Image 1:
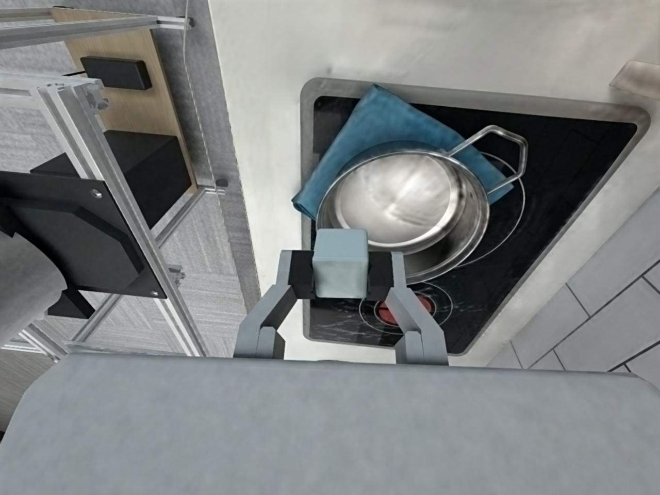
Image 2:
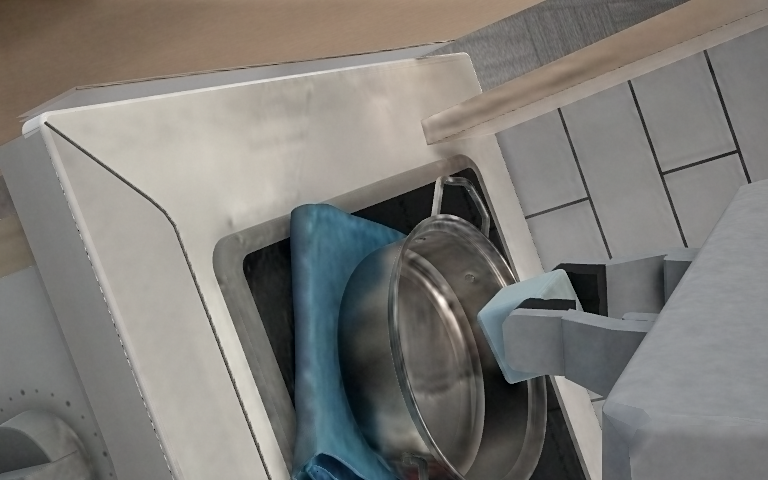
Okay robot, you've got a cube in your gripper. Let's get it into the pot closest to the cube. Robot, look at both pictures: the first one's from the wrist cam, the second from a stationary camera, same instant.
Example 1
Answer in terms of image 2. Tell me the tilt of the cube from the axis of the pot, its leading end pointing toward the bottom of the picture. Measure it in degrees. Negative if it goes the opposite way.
2.2

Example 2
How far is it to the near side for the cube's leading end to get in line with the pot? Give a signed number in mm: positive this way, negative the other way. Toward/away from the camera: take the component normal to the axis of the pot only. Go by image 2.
-33.9

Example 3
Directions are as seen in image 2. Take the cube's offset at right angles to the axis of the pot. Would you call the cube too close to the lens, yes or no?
Yes

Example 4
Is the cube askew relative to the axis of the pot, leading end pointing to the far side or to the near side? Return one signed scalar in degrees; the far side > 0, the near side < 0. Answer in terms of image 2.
0.1
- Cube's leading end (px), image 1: (342, 246)
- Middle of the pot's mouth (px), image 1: (397, 231)
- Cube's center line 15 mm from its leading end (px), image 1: (341, 267)
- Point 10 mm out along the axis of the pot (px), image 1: (399, 242)
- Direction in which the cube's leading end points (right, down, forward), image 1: [0.07, -0.64, 0.77]
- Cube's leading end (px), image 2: (503, 335)
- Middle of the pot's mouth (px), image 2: (477, 351)
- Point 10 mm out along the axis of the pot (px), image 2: (501, 345)
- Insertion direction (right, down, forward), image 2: [-0.80, 0.27, 0.53]
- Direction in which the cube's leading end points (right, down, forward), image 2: [-0.79, 0.30, 0.53]
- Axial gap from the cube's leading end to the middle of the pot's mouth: 29.4 mm
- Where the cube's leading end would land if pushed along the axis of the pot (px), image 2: (425, 355)
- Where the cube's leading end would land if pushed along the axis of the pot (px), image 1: (345, 213)
